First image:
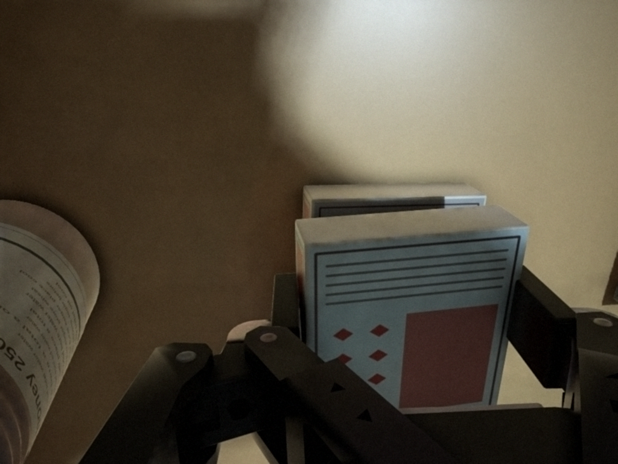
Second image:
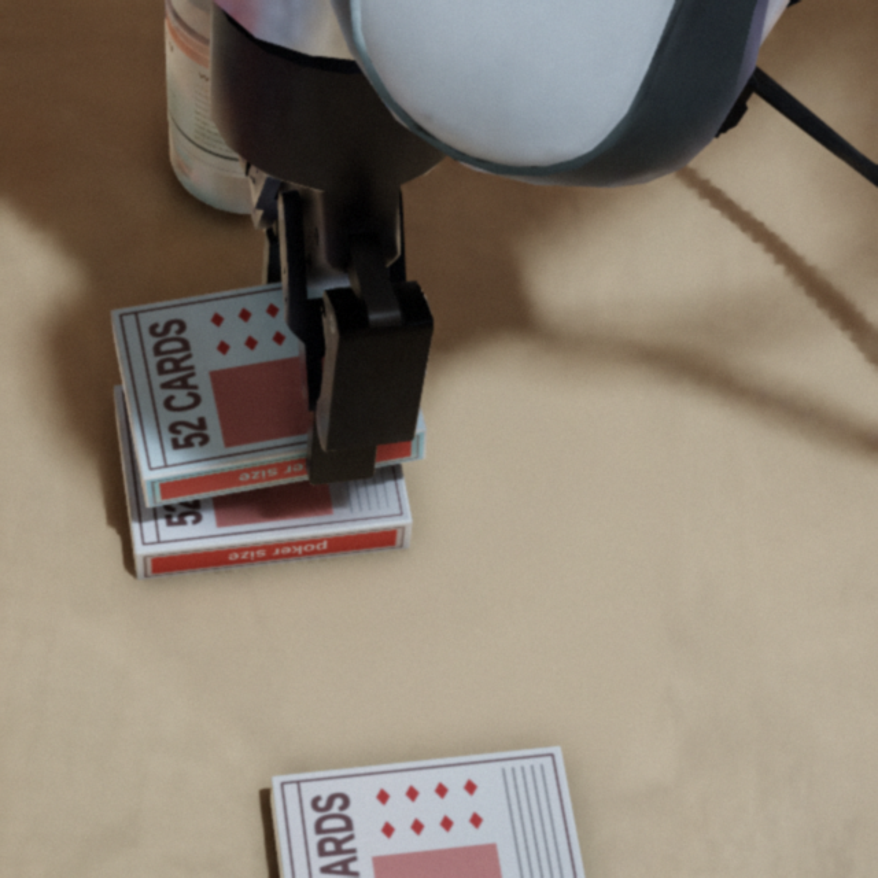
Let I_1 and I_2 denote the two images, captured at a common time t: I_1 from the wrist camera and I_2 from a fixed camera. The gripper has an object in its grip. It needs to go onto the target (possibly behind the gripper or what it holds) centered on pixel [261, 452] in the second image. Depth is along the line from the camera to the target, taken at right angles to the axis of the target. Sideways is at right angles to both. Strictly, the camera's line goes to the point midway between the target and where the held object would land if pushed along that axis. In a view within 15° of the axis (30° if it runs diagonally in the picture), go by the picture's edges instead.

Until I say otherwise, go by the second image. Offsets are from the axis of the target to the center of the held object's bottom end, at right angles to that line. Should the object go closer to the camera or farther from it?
Closer
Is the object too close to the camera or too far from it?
Too far
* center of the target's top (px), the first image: (391, 309)
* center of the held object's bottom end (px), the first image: (391, 333)
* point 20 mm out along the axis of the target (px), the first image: (409, 338)
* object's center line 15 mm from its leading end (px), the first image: (406, 360)
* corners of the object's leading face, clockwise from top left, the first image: (294, 218), (498, 203), (465, 420), (299, 443)
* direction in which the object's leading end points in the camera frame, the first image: [-0.17, -0.40, 0.90]
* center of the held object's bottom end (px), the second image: (268, 399)
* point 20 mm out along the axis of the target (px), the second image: (261, 419)
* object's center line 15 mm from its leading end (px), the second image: (266, 374)
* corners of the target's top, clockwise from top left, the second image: (112, 383), (381, 355), (414, 522), (134, 554)
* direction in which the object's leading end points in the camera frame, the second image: [-0.02, 0.53, 0.85]
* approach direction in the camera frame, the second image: [-0.07, 0.53, 0.85]
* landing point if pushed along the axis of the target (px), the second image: (267, 433)
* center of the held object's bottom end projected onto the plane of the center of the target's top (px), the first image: (374, 303)
